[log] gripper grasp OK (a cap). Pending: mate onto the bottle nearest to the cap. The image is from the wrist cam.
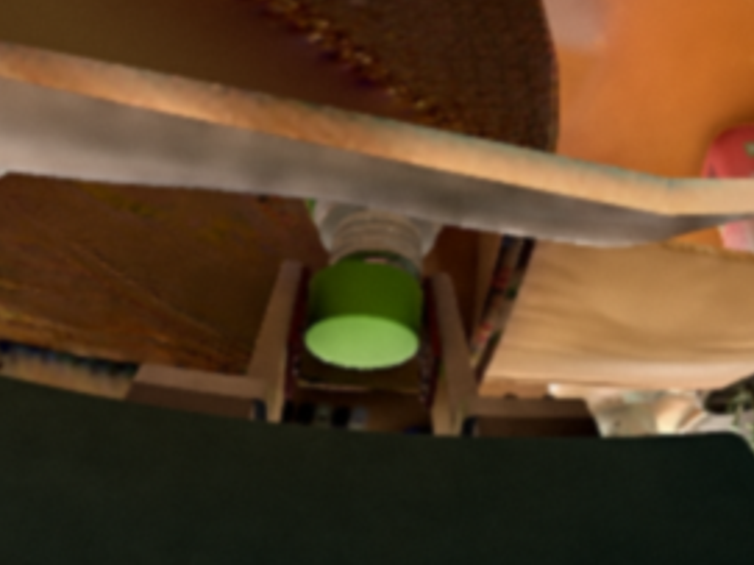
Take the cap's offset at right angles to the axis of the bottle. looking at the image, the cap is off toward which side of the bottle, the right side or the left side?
the left side
